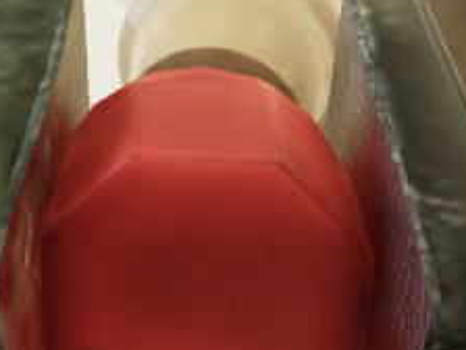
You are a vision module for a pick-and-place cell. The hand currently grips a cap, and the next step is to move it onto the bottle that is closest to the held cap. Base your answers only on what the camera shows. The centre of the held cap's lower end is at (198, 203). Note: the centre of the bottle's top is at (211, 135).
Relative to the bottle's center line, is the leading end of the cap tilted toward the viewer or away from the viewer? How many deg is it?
3 degrees away
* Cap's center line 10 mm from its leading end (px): (198, 271)
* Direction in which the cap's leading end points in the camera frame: [0.01, -0.40, 0.92]
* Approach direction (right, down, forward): [0.15, -0.41, 0.90]
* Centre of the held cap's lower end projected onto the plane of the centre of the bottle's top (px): (217, 137)
